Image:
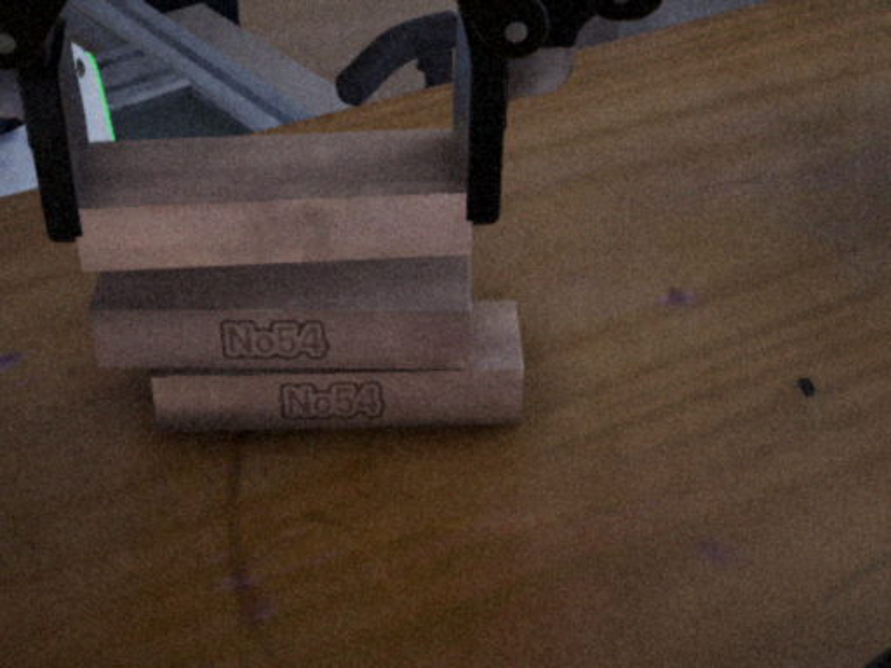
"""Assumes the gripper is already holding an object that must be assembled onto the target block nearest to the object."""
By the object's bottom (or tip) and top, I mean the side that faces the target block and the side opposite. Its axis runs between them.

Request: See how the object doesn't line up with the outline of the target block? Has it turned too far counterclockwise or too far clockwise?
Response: counterclockwise
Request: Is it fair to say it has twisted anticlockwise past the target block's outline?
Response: Yes
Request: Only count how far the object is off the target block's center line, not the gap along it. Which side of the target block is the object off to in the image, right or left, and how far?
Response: Left, 0.6 mm
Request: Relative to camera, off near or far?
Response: Far
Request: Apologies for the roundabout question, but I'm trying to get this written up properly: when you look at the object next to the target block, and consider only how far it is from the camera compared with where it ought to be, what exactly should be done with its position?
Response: Move it closer to the camera
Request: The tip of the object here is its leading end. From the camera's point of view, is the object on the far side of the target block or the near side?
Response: The far side
